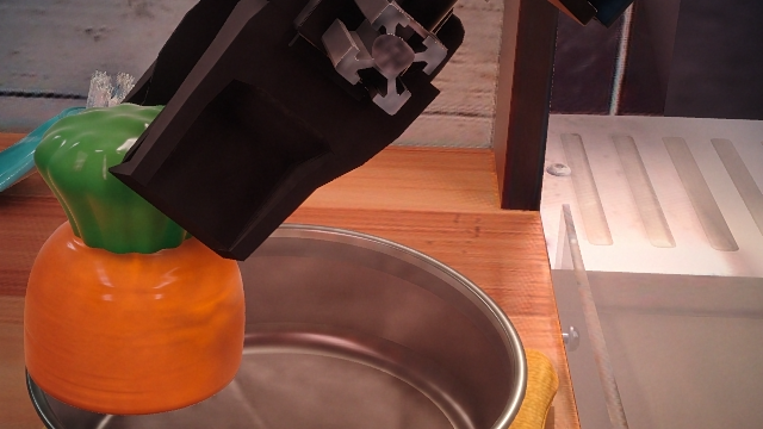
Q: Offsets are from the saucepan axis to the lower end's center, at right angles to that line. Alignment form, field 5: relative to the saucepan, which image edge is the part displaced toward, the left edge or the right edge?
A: Left edge
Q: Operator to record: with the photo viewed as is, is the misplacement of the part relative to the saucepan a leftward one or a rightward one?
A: Leftward
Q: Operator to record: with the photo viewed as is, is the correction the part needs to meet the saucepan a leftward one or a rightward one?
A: Rightward
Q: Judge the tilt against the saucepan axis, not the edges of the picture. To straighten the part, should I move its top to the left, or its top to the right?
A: Top to the left
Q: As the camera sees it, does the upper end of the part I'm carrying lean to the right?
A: Yes
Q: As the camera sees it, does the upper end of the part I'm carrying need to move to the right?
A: No
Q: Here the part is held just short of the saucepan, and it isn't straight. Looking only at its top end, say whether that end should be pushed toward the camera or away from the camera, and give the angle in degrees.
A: Toward the camera, 2°
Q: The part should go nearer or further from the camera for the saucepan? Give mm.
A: Further, 14.1 mm.
